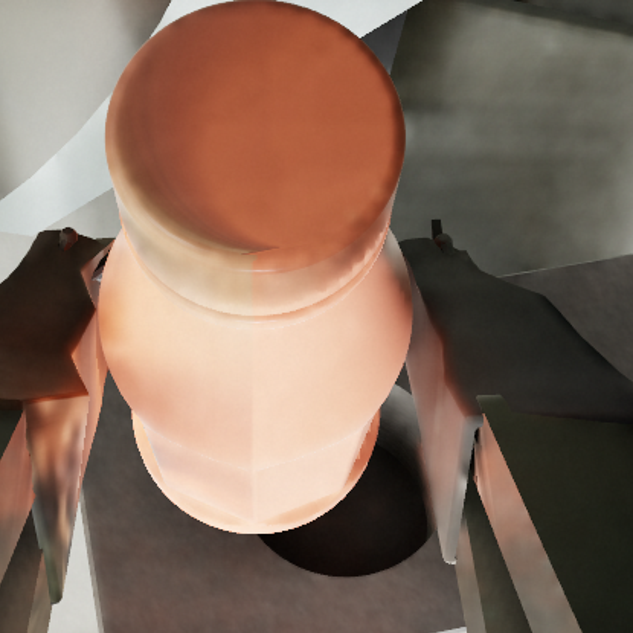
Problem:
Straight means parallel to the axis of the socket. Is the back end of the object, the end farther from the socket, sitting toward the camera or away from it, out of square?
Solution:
Toward the camera

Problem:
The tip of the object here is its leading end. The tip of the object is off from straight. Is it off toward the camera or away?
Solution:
away

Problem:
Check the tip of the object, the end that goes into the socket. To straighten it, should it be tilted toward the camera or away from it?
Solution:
Toward the camera

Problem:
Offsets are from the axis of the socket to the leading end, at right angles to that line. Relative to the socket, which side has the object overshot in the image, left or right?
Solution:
Left

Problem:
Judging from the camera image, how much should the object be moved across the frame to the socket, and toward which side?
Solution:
12 mm toward the right

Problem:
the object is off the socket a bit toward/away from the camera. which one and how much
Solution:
toward, 3 mm
